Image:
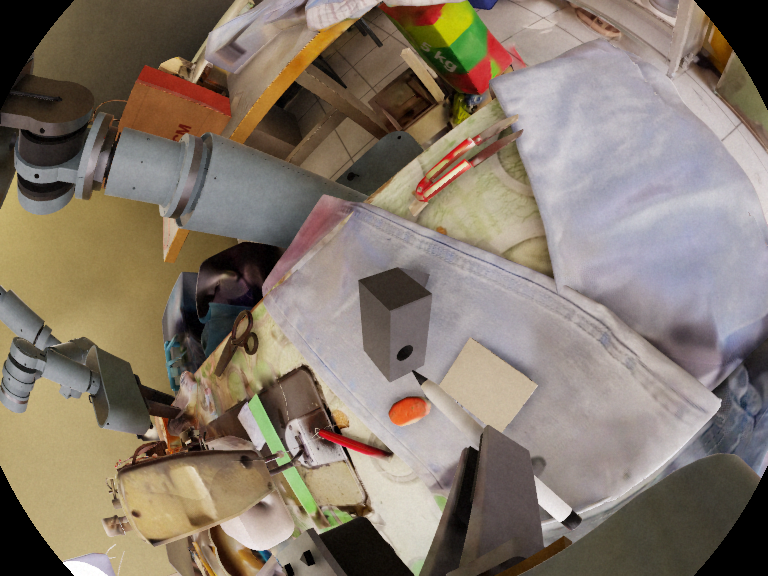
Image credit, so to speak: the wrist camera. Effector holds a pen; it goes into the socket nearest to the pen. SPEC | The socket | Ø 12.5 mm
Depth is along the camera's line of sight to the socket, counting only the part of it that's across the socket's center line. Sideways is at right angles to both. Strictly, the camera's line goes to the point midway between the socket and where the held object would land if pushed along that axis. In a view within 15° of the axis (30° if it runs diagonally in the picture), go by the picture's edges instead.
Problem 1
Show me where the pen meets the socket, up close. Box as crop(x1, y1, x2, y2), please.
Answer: crop(350, 310, 450, 410)
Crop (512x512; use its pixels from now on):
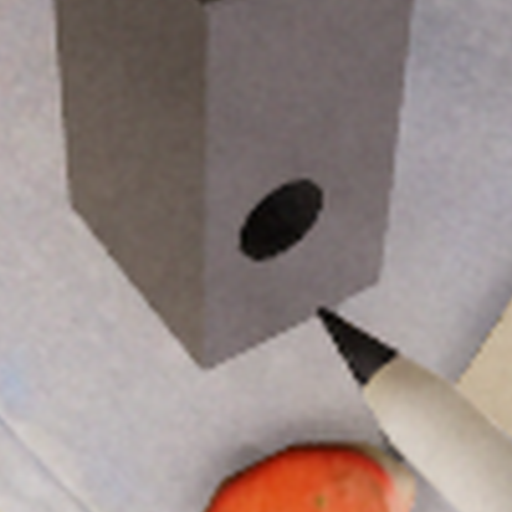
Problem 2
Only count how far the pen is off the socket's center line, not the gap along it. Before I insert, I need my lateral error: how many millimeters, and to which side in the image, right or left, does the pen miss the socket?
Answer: 3.9 mm, left
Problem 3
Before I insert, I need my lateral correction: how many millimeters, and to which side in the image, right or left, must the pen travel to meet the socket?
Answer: 3.9 mm, right
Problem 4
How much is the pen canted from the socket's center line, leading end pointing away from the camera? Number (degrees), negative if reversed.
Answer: -9
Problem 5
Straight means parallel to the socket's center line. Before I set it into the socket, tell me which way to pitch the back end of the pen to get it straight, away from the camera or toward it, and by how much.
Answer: Toward the camera by 9°
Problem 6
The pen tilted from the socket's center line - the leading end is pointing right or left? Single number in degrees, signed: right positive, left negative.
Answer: -2
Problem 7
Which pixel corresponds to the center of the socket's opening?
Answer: (281, 220)
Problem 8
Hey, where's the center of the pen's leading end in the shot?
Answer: (317, 307)
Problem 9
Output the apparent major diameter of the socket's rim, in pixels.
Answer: 104
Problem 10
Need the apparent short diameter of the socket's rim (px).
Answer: 56
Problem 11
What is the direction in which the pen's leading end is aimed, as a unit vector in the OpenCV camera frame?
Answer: [-0.61, -0.54, 0.58]
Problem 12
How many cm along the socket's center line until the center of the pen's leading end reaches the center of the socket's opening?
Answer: 1.27 cm
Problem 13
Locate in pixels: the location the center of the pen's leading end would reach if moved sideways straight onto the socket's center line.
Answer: (342, 285)
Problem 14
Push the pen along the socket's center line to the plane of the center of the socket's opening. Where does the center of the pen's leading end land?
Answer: (256, 240)
